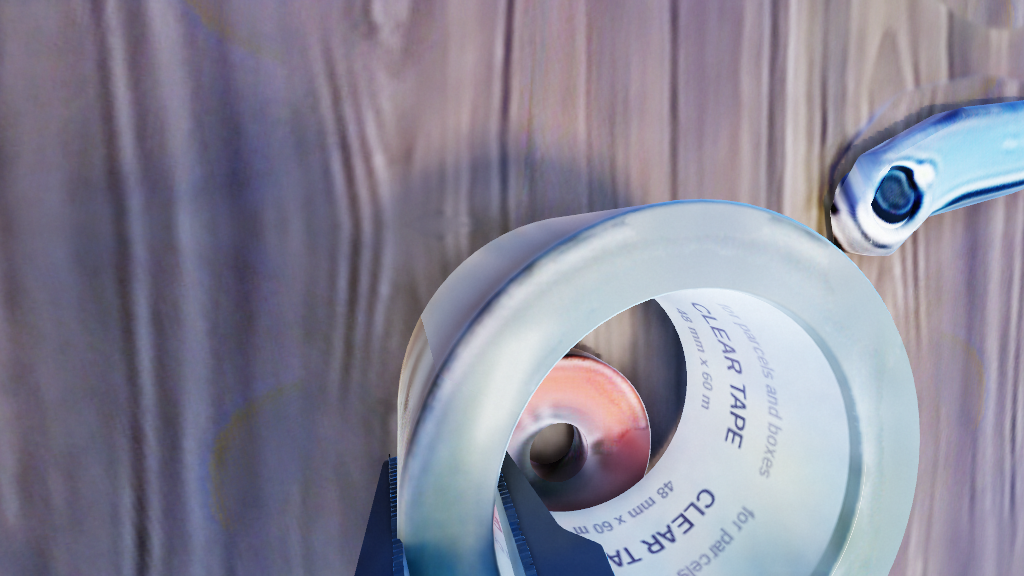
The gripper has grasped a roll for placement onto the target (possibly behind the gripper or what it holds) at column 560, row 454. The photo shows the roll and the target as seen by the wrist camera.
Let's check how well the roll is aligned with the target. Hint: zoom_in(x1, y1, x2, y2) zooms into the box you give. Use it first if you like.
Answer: zoom_in(310, 66, 820, 576)
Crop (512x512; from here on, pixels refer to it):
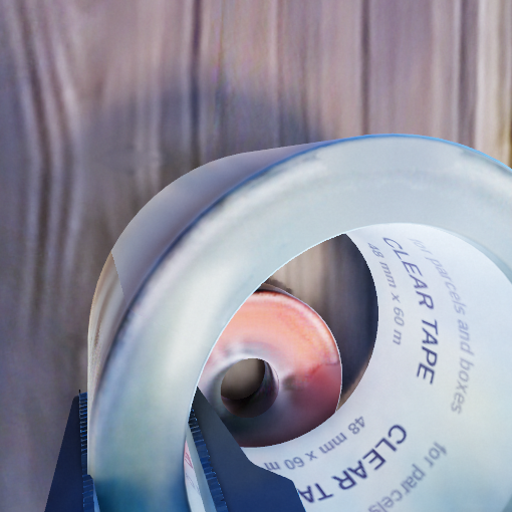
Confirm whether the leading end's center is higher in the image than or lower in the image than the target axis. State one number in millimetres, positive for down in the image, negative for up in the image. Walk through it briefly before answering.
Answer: Leading end at (268, 328), target at (251, 390)
Gap along the axis ≈ 2.6 mm
Pushed straight on, it lands at (265, 326)
Its miss has a component of 62.9 px up in the image
Scale that way ≈ 2.9 px/mm
Offset = 62.9 / 2.9 = 21.7 mm
Answer: -21.7
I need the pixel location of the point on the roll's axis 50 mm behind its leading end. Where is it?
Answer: (350, 397)
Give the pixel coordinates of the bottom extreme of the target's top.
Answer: (250, 486)
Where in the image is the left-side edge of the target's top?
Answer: (150, 400)
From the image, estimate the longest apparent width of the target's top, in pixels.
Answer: 204 px
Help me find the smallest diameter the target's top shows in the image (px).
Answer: 181 px
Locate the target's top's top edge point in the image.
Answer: (252, 290)
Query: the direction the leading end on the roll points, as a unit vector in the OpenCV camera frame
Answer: [-0.23, -0.10, 0.97]
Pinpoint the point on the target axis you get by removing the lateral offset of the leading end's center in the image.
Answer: (254, 393)
